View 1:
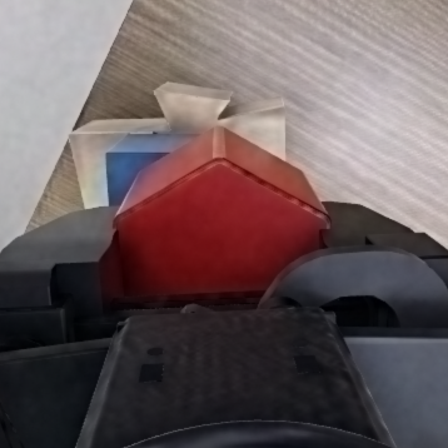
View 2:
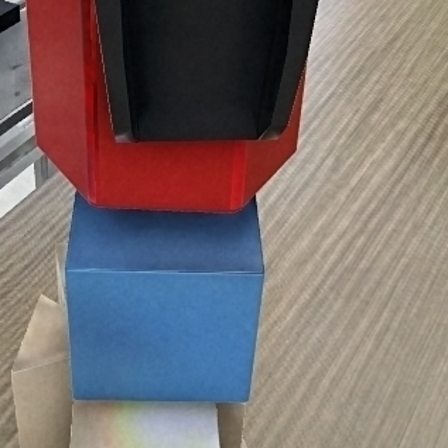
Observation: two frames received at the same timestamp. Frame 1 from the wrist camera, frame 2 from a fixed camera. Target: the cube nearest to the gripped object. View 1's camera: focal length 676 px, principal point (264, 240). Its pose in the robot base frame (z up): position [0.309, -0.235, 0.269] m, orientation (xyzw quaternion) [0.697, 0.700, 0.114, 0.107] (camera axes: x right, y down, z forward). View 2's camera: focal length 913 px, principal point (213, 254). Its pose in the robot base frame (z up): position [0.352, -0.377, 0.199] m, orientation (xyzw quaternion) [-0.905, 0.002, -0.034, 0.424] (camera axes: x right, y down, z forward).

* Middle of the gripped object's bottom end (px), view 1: (220, 218)
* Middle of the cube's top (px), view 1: (169, 213)
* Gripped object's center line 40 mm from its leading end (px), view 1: (221, 276)
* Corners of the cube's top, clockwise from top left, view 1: (103, 151), (229, 151), (231, 272), (112, 272)
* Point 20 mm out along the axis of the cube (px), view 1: (157, 238)
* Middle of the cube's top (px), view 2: (166, 212)
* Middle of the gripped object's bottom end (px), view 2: (166, 148)
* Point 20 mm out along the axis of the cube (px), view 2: (169, 105)
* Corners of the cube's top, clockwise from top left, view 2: (78, 157), (253, 163), (267, 274), (62, 270)
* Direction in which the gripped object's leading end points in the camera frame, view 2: [-0.05, 0.80, 0.59]
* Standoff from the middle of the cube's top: 3.9 mm
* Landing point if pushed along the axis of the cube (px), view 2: (166, 167)
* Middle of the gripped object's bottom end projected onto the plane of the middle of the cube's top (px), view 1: (221, 213)

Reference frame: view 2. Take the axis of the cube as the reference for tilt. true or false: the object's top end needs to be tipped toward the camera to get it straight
true

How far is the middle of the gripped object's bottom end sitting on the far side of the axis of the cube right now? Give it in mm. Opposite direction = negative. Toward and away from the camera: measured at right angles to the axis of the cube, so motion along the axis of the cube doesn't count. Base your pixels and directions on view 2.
+12.8

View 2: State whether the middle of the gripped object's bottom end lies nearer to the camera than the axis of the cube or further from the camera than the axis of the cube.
Further
